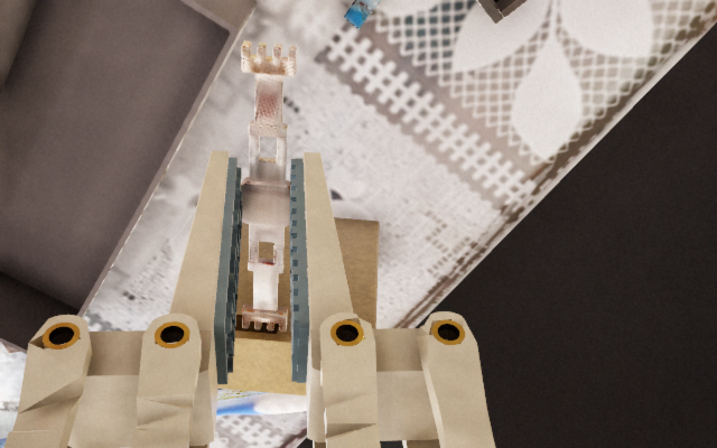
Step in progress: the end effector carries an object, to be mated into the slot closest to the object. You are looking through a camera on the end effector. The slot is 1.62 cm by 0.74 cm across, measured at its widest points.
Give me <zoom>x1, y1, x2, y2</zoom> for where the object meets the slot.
<zoom>160, 200, 350, 390</zoom>
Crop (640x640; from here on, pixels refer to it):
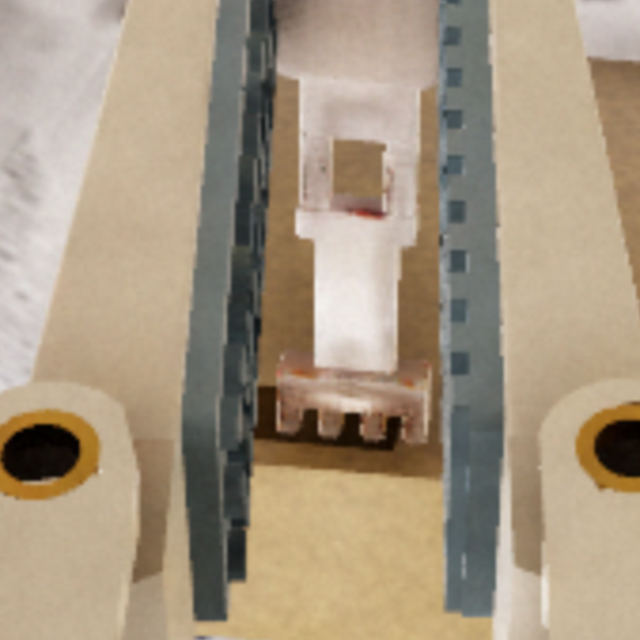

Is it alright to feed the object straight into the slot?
Not yet. Move the object 4.0 mm to the left and 2.4 mm further from the camera. Then guide it straight in.

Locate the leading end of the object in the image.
(353, 427)

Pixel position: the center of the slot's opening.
(305, 416)

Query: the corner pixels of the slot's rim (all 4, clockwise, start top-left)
(219, 381), (406, 397), (394, 451), (202, 435)

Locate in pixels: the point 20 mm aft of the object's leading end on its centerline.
(357, 231)

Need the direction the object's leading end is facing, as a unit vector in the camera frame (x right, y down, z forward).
[-0.08, 0.86, 0.51]

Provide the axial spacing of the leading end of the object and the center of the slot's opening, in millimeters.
0.6

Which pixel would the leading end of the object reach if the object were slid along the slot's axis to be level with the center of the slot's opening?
(353, 433)

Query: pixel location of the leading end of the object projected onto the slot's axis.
(305, 410)

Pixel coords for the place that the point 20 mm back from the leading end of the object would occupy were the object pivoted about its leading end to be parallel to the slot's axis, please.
(355, 231)
